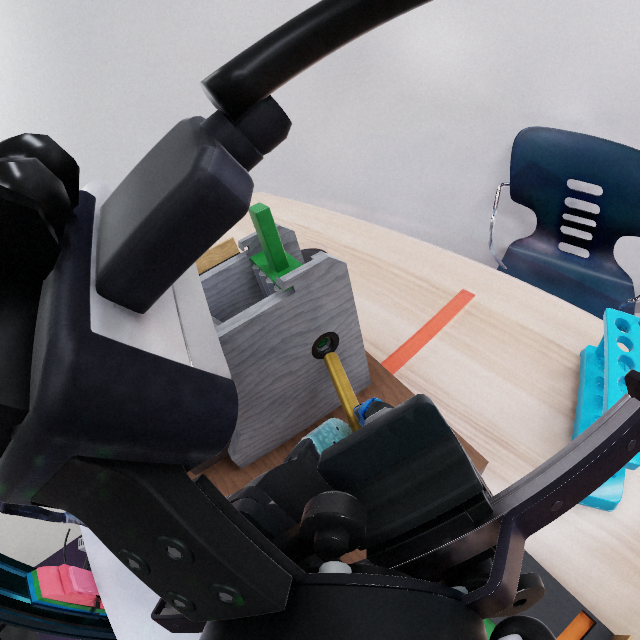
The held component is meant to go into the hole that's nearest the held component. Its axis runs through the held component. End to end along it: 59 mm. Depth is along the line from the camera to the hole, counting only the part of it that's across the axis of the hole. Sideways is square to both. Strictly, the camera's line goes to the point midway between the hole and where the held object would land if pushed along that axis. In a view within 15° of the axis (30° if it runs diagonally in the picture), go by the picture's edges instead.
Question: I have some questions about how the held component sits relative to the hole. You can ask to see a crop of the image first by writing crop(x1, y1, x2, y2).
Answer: crop(290, 310, 390, 410)
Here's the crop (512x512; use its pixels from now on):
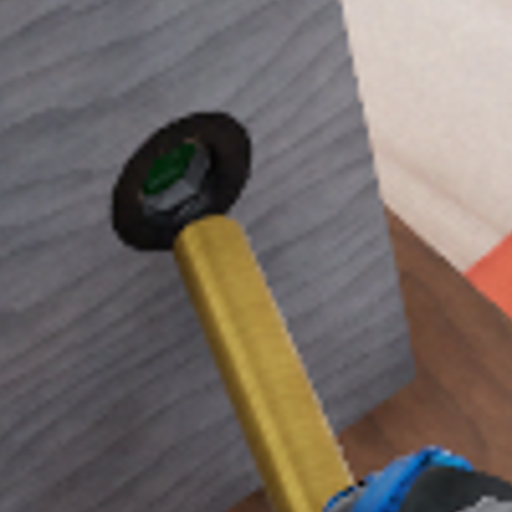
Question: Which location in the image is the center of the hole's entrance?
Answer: x=182, y=182
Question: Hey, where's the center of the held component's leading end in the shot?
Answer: x=206, y=240
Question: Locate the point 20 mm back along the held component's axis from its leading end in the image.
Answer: x=265, y=380
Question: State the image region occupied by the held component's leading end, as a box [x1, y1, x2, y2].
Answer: [170, 212, 242, 266]
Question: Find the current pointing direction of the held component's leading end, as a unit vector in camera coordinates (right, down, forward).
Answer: [-0.27, -0.62, 0.74]
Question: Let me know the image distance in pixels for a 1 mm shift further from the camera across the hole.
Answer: 6.1
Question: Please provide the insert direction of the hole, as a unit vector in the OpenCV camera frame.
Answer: [-0.50, -0.50, 0.70]
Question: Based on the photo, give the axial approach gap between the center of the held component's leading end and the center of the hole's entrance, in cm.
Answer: 0.56
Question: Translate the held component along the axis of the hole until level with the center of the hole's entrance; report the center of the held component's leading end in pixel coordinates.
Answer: x=179, y=210
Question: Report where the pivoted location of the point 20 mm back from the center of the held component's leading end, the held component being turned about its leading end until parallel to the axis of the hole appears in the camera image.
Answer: x=312, y=355
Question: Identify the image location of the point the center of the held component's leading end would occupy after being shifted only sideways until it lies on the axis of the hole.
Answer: x=210, y=211
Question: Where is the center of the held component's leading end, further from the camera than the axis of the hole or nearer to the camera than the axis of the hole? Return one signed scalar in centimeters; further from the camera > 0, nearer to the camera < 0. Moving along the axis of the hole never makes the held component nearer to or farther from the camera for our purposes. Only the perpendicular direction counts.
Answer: 0.31
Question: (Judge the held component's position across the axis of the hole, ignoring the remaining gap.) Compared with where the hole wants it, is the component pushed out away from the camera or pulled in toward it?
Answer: Pushed out
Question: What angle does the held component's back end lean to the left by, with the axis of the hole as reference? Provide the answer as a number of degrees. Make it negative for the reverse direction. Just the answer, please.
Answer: 15
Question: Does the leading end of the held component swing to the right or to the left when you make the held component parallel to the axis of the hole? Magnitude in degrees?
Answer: 15° left
